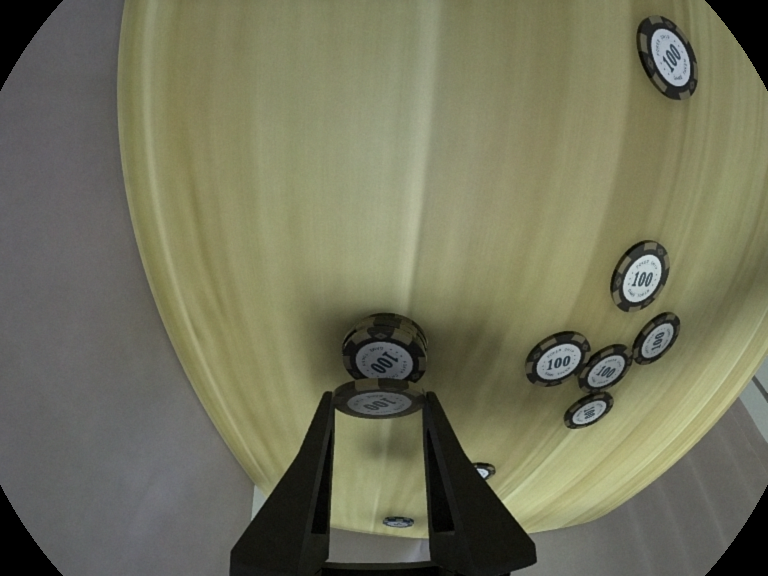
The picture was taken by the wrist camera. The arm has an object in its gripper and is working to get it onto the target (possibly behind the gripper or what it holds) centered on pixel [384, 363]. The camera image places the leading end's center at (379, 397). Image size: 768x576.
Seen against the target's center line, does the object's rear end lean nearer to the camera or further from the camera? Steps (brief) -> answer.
If it were straight, the object would be seen about 52° from end-on
It's seen about 68° from end-on
Its rear end leans 68 - 52 = 16° further from the camera, so its leading end points nearer to the camera
Final answer: Further
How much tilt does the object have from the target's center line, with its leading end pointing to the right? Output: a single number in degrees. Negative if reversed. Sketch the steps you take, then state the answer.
Leading end at (379, 397)
10 mm back along its center line: (379, 419)
If it were straight, that would be at (376, 416)
The difference has a component of 3.9 px to the right
At about 2.45 px/mm, that's 3.9 / 2.45 = 1.6 mm
Its rear end leans asin(1.6 / 10) = 9° that way, so its leading end points to the left
Final answer: -9
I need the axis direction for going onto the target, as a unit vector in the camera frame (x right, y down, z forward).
[0.11, -0.51, 0.86]
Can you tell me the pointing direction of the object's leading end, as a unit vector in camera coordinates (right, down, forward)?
[-0.02, -0.72, 0.69]
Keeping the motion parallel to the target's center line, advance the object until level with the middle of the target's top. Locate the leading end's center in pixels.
(384, 366)
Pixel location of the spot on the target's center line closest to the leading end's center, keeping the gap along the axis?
(378, 395)
